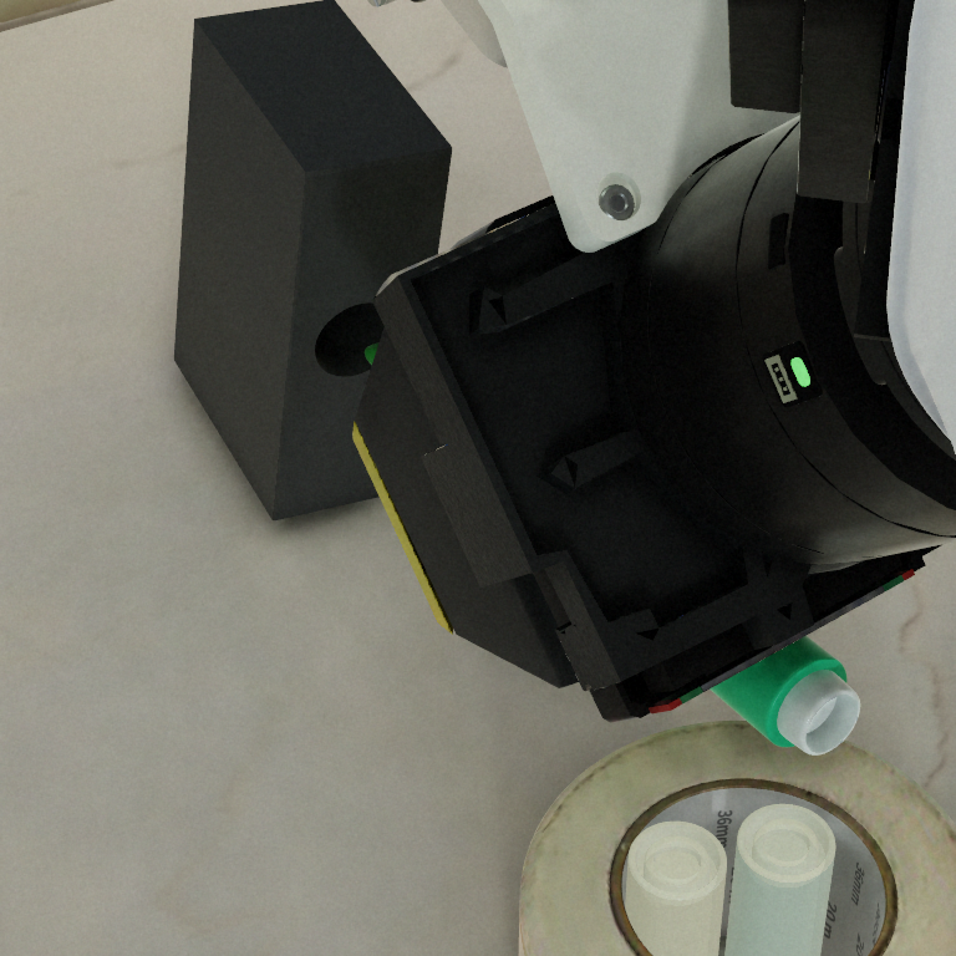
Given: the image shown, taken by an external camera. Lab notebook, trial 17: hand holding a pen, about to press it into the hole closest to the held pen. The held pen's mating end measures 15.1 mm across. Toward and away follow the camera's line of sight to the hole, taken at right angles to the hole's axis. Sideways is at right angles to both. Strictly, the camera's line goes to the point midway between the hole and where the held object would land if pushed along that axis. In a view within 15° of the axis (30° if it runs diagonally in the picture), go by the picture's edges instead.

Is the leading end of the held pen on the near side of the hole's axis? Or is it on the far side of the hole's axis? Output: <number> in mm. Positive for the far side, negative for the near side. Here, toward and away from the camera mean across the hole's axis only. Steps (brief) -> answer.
Leading end at [373, 346], hole at [356, 340]
Gap along the axis ≈ 6.4 mm
Pushed straight in, it lands at [358, 325]
Its miss has a component of 11.0 px to the near side
Scale that way ≈ 3.9 px/mm
Offset = 11.0 / 3.9 = 2.8 mm
Final answer: -2.8
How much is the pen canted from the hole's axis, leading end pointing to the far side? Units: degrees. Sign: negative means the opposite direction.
3
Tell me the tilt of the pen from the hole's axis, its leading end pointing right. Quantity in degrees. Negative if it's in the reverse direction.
-11
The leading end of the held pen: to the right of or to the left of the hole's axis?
Right
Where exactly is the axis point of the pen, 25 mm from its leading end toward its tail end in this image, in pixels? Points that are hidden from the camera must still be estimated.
[452, 410]
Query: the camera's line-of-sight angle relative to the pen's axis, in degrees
45
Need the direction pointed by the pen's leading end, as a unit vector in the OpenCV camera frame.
[-0.57, -0.48, 0.67]
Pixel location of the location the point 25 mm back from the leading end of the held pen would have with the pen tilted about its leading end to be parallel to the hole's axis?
[433, 431]
